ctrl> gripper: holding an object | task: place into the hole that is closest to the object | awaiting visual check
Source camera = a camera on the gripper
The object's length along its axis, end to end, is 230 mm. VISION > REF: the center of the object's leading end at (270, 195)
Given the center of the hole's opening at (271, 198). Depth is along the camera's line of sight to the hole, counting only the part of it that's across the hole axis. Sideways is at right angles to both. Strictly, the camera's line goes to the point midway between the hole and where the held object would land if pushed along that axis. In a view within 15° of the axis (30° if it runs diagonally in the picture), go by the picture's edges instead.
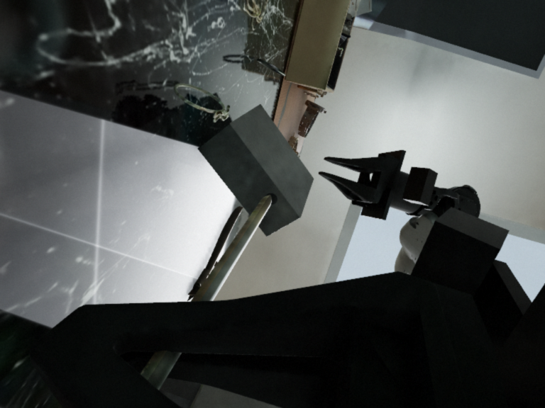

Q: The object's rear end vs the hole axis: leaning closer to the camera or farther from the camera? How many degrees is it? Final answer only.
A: closer, 3°
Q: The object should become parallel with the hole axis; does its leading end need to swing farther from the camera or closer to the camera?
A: closer
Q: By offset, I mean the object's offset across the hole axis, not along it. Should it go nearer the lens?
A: No
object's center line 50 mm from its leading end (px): (239, 246)
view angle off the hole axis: 28°
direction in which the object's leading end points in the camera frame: [0.21, -0.37, 0.90]
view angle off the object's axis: 24°
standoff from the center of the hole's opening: 4.9 mm
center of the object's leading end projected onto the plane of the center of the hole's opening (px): (272, 191)
